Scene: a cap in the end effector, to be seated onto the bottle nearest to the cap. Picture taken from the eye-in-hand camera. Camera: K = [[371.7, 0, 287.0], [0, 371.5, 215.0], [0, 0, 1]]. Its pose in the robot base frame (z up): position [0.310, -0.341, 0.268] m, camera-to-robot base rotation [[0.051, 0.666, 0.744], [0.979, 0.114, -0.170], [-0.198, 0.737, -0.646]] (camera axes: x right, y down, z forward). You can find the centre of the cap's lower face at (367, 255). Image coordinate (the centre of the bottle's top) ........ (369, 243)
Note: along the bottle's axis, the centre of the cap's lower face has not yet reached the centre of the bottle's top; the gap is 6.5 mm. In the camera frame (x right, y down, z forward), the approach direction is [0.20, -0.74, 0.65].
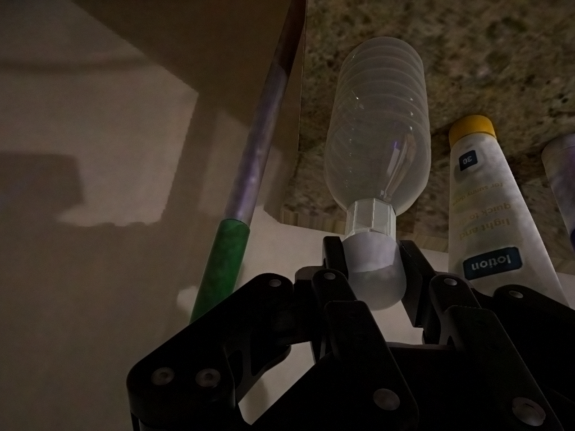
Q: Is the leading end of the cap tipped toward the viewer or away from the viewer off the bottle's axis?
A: away
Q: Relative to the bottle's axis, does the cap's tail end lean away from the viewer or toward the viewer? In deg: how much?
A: toward, 10°
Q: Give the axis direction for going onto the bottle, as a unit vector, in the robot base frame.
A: [0.00, 0.00, -1.00]
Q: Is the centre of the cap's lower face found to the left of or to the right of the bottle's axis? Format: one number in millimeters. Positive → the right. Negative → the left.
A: -0.5
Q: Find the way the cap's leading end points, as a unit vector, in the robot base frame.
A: [0.17, -0.16, -0.97]
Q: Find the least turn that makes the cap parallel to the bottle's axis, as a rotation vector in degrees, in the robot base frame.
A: [9, 10, 0]
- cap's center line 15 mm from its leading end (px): (371, 280)
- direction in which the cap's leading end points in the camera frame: [0.05, -0.62, 0.79]
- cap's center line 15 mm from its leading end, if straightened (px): (365, 283)
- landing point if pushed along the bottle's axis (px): (368, 243)
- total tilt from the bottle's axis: 14°
